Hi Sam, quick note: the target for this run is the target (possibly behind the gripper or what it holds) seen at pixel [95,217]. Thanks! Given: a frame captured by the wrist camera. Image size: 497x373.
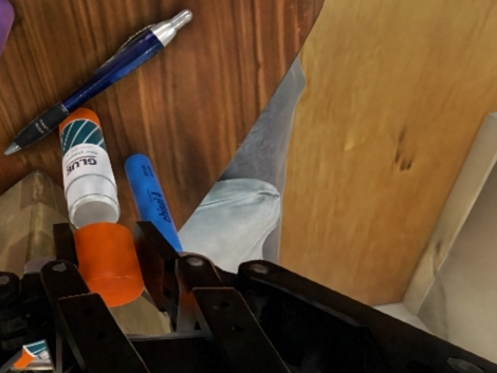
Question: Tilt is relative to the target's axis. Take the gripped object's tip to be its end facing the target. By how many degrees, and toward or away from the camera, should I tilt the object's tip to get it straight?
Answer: 13 degrees, away from the camera.

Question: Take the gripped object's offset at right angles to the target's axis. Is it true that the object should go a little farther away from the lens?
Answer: Yes

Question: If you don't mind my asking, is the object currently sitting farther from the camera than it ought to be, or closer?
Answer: closer

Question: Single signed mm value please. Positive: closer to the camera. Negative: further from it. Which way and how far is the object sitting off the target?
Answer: 2
